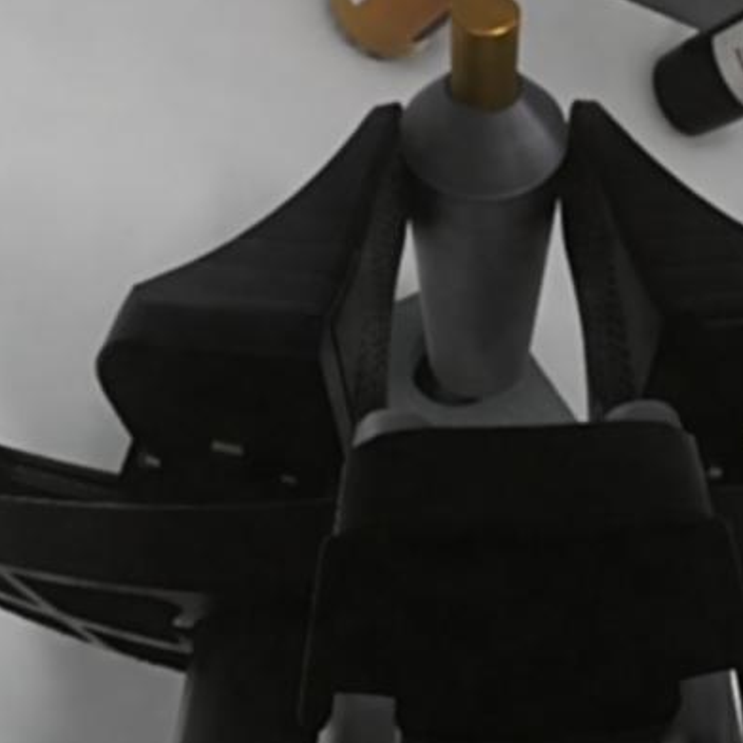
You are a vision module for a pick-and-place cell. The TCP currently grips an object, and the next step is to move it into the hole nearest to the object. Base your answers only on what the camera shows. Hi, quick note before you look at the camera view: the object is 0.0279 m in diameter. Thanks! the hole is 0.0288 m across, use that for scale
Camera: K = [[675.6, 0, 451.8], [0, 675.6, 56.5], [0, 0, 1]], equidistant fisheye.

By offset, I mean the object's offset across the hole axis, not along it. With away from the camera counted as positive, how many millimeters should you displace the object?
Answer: 3 mm
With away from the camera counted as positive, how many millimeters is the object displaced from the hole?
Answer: -3 mm
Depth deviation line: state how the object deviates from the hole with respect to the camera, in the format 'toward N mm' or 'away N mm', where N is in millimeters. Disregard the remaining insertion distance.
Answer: toward 3 mm
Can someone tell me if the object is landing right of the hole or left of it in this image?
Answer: It's landing right of it.
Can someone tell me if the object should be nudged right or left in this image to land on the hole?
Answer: It should be nudged left.
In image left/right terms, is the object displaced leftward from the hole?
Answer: No
